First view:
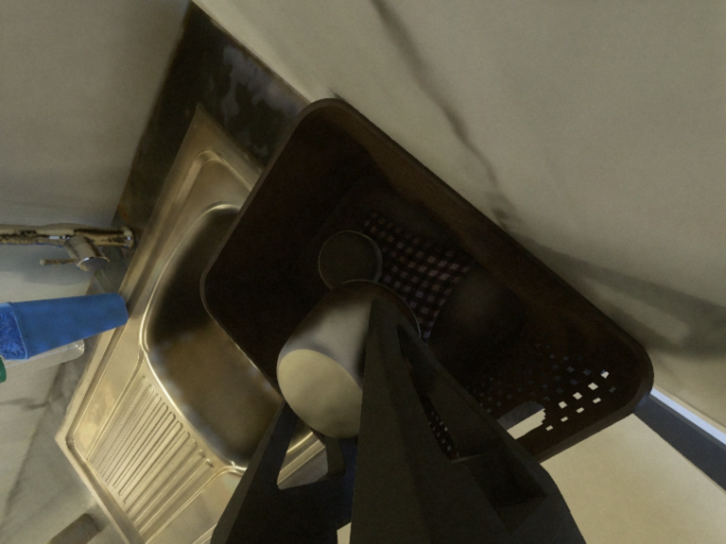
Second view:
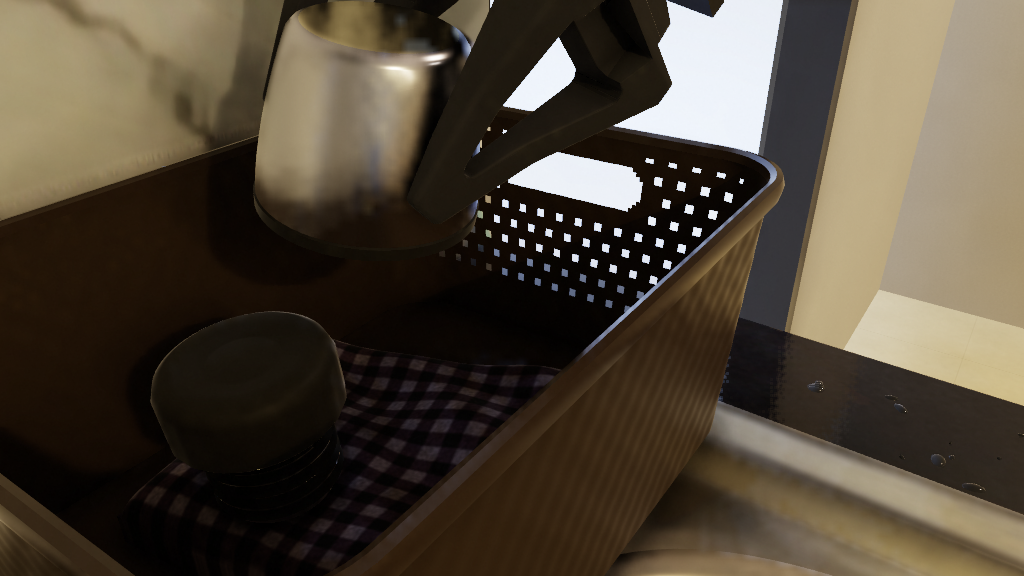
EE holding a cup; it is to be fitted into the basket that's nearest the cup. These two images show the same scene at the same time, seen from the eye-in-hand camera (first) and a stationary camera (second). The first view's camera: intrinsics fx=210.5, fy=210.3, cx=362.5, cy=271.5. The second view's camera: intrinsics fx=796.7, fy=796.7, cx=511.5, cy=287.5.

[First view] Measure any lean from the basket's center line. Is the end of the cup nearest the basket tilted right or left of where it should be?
right

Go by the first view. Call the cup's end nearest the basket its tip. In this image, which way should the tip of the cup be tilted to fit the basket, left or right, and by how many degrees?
Left, 6 degrees

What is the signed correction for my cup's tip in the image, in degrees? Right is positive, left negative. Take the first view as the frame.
-6°

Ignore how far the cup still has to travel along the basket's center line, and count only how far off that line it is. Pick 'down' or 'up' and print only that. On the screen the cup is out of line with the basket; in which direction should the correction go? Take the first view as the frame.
up

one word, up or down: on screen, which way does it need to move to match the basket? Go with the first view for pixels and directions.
up

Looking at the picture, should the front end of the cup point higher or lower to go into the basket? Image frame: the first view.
lower

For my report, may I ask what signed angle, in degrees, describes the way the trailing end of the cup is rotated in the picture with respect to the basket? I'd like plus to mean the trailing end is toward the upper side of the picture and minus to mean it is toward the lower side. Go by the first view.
-9°

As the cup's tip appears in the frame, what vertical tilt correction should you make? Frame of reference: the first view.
Tip tilted down

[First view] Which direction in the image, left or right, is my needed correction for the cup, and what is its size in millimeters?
Left, 3 mm

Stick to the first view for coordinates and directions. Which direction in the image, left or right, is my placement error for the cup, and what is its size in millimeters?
Right, 3 mm
